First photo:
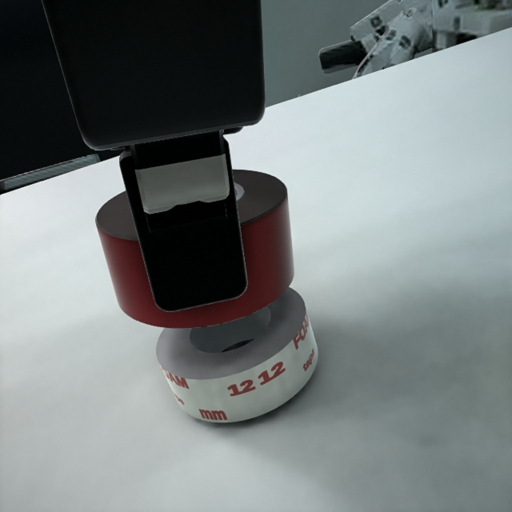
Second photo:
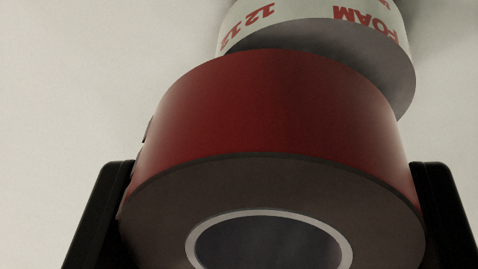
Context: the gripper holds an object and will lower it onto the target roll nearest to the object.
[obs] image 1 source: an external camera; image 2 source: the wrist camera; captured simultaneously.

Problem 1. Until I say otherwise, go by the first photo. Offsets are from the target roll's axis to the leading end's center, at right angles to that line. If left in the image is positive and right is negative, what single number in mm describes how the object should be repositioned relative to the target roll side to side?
-1.5 mm
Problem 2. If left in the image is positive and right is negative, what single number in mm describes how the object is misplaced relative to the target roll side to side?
+1.5 mm
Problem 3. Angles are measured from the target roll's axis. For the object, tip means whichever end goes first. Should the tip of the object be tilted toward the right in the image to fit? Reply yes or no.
yes
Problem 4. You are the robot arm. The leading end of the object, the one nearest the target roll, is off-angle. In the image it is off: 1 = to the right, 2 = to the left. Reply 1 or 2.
2
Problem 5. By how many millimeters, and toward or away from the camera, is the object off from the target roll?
8.8 mm away from the camera.
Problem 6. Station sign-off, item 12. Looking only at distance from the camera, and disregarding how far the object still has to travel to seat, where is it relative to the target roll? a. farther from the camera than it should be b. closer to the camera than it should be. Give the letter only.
a
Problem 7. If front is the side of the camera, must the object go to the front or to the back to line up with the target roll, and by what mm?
To the front, 8.8 mm.
